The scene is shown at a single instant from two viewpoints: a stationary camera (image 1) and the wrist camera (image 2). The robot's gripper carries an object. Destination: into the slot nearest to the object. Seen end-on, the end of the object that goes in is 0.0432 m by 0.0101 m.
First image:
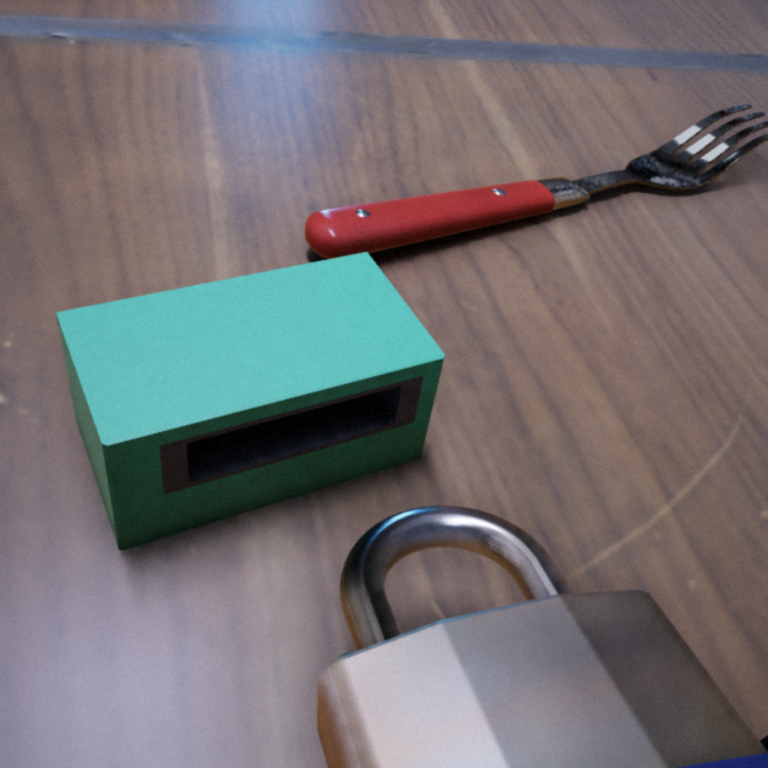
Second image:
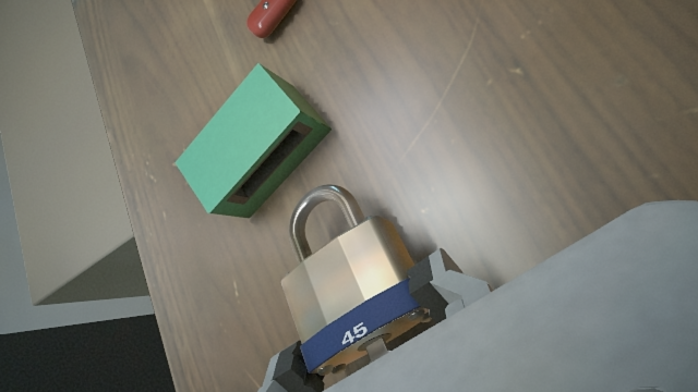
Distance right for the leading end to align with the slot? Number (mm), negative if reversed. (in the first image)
-11.1
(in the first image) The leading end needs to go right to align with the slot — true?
No
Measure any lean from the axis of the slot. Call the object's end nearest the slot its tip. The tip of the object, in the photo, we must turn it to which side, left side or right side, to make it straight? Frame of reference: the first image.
left
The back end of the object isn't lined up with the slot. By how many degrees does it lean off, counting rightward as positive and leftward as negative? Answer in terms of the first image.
-4°
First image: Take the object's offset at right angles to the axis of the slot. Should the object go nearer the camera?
No
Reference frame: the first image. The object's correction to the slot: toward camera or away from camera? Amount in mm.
Away from camera, 1.7 mm.
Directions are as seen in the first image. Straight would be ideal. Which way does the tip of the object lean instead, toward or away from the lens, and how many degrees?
Away from the lens, 14°
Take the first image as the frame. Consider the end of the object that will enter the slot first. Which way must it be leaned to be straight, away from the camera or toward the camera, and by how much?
Toward the camera, 14°
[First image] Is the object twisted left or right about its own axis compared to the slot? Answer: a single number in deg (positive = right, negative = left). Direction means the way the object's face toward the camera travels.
0
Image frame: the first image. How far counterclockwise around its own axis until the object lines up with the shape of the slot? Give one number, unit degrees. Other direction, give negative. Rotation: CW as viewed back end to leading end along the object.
0
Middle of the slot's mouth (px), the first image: (298, 433)
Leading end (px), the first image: (415, 514)
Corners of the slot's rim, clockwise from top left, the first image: (186, 443), (401, 385), (394, 424), (188, 483)
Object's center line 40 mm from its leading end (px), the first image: (510, 704)
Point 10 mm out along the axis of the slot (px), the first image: (318, 469)
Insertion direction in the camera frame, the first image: [-0.44, -0.66, 0.60]
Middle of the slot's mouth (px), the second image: (269, 165)
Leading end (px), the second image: (309, 192)
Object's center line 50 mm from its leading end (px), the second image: (352, 290)
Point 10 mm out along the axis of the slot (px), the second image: (280, 179)
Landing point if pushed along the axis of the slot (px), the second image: (274, 148)
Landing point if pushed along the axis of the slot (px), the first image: (344, 400)
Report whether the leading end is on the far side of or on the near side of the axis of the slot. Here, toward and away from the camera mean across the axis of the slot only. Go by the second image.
Near side
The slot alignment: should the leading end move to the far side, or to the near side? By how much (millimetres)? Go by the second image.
Far side, 8.8 mm
